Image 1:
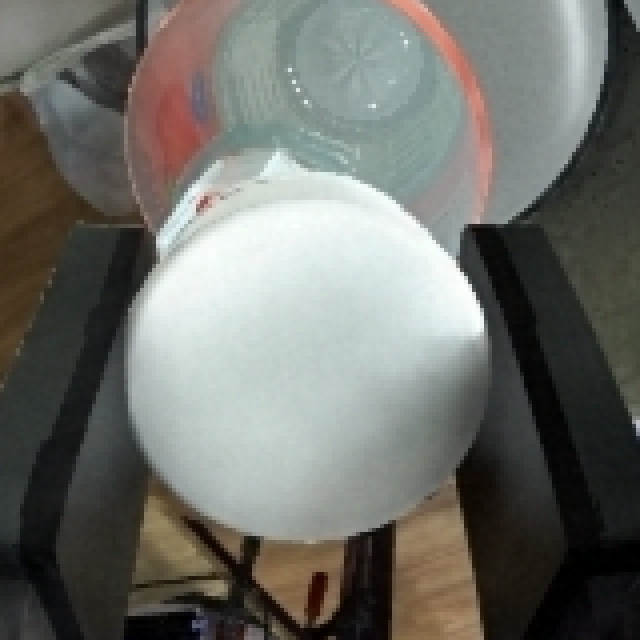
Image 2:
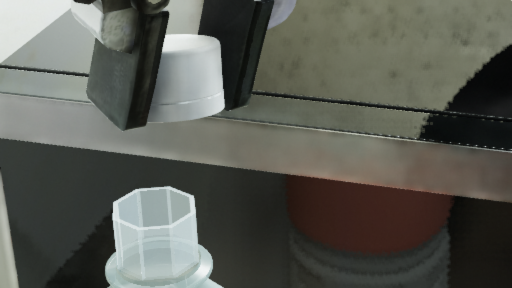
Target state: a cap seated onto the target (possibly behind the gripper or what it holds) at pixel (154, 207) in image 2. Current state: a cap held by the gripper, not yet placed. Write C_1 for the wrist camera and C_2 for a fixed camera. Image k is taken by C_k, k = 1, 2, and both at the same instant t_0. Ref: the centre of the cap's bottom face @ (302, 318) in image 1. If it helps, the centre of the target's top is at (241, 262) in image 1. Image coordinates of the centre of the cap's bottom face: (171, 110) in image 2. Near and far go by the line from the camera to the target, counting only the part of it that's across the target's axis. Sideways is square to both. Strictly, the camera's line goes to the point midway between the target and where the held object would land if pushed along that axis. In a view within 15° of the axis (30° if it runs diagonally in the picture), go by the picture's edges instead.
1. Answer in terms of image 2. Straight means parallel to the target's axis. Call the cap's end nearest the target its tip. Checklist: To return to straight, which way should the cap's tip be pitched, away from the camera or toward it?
The tip should be pitched 13° away from the camera.
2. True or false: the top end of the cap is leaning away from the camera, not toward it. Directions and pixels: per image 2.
True
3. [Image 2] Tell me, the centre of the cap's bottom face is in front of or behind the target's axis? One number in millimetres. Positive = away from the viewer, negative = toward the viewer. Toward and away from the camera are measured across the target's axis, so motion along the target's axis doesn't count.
10.5
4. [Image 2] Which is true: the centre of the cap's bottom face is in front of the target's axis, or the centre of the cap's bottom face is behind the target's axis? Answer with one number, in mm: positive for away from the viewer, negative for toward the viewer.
10.5
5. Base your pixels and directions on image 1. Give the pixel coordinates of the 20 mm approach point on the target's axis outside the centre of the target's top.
(207, 324)
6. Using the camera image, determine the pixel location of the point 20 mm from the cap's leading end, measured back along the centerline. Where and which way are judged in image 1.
(304, 387)
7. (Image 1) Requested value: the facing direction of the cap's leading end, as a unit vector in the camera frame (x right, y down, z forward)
[0.04, -0.09, 0.99]
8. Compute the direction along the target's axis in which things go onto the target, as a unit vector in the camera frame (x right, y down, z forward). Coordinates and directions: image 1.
[0.17, -0.26, 0.95]
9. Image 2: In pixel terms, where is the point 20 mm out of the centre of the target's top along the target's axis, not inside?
(149, 146)
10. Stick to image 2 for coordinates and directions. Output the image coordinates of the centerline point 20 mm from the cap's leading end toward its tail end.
(166, 42)
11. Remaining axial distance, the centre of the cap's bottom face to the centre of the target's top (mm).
26.0 mm
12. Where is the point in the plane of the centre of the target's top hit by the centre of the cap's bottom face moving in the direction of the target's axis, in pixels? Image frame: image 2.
(177, 188)
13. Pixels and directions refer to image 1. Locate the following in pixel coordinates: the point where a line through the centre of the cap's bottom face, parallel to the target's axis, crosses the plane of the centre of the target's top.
(325, 236)
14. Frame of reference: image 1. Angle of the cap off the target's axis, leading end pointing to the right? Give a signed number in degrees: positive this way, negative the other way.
-3
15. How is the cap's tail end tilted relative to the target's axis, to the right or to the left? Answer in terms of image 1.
Right
